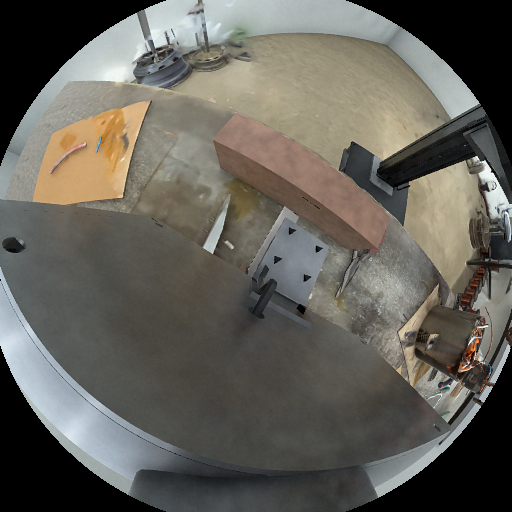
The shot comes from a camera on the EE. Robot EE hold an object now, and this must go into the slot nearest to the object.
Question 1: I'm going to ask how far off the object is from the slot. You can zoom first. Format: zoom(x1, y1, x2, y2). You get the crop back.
zoom(240, 160, 340, 260)
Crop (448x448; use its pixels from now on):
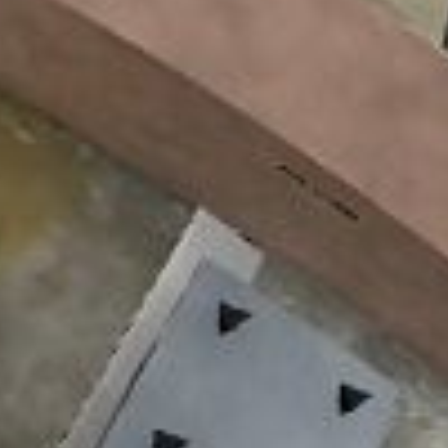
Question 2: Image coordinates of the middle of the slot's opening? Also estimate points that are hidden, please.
x=320, y=193
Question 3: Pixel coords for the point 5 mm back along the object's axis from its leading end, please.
x=221, y=250
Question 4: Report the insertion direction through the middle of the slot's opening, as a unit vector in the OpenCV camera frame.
[0.52, -0.85, 0.01]
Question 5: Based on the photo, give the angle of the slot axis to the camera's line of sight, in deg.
67°
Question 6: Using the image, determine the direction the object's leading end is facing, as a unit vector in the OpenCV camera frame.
[0.52, -0.85, -0.02]
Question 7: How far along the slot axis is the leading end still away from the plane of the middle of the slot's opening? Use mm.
16.7 mm
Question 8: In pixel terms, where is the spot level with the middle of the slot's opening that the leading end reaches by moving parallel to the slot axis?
x=270, y=168
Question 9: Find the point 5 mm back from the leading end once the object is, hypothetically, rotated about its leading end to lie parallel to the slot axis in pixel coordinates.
x=221, y=250
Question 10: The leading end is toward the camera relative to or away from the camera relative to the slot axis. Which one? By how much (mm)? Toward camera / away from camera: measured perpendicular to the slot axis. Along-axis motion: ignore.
Hard to tell from this view: somewhere between 2.0 mm toward and 9.0 mm away. I'd look again from closer, or from another side.
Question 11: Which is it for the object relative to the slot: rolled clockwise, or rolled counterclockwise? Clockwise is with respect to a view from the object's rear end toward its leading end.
Clockwise
